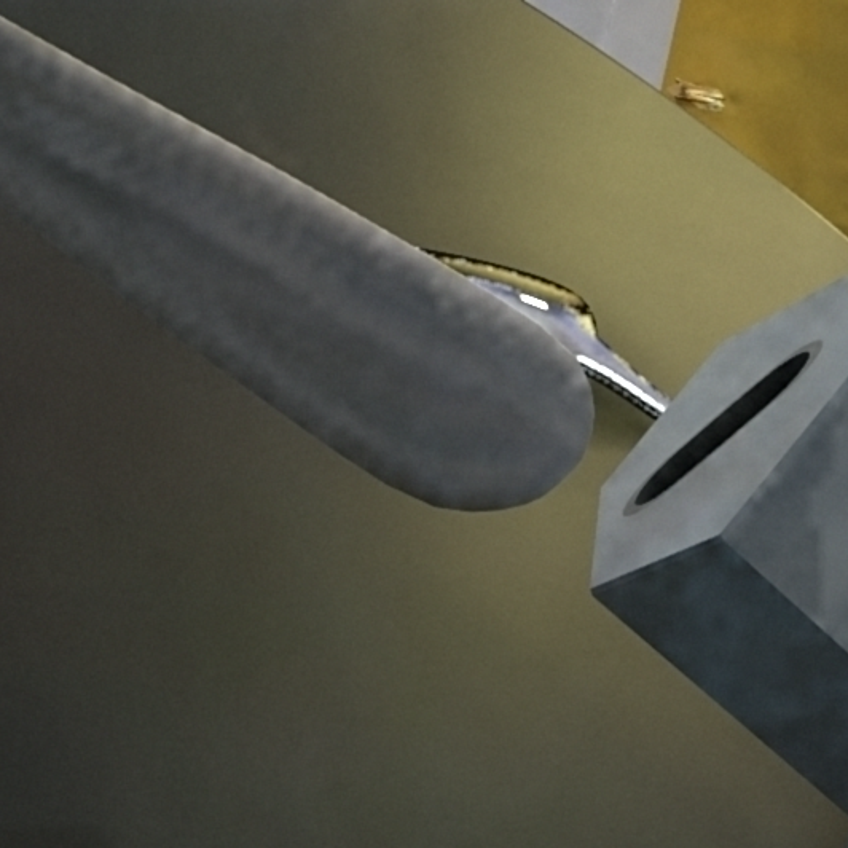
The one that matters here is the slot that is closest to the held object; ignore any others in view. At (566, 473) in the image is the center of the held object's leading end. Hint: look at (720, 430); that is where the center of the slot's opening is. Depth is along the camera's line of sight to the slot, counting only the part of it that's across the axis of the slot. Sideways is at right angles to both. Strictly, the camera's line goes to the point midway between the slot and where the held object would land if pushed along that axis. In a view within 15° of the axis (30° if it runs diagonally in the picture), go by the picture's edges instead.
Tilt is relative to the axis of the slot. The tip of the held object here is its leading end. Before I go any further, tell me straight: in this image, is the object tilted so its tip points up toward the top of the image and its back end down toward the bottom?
Yes
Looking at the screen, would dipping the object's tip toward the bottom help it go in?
Yes
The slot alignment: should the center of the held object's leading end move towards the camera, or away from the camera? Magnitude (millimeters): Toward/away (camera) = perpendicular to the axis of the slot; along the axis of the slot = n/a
Towards, 1.9 mm
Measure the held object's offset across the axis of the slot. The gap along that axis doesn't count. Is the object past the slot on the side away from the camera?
Yes
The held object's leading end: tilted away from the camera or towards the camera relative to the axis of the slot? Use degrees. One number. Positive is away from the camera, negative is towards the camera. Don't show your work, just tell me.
11
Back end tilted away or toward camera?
toward
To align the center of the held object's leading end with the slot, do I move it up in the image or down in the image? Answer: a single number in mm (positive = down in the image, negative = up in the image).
-12.3
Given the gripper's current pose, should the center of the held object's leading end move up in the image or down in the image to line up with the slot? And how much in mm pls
Up, 12.3 mm
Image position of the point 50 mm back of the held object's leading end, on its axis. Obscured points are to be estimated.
(81, 162)
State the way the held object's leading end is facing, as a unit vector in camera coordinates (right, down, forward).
[0.73, 0.45, 0.52]
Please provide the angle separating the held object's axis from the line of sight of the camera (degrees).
63 degrees
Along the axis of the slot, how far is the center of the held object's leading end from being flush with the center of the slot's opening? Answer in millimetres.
7.5 mm
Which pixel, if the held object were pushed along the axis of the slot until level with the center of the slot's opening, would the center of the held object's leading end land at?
(624, 525)
